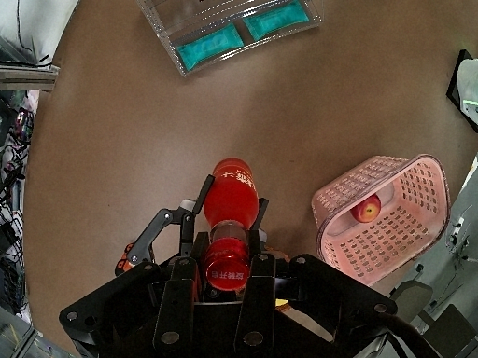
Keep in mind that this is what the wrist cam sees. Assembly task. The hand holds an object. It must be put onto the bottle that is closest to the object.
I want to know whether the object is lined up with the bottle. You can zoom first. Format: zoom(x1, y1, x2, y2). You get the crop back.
zoom(170, 220, 270, 320)
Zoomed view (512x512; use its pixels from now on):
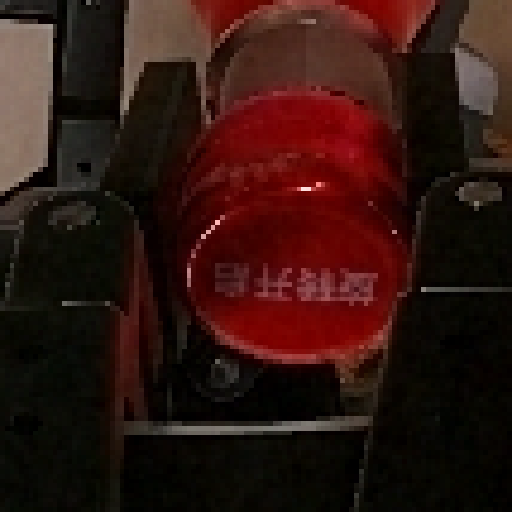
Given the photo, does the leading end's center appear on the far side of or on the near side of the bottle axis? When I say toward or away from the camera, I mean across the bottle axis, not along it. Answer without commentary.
Near side
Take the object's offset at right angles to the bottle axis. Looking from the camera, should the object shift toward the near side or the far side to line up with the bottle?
Far side
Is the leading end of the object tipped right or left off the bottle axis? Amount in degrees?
0 degrees
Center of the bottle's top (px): (304, 163)
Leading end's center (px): (299, 185)
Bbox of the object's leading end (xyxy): [184, 86, 415, 273]
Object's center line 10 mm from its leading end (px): (297, 234)
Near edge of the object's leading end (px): (302, 86)
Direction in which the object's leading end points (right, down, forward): [-0.01, -0.29, 0.96]
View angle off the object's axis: 35 degrees
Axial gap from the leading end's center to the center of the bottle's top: 7.2 mm
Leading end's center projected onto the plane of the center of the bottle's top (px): (300, 152)
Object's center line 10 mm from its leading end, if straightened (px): (297, 234)
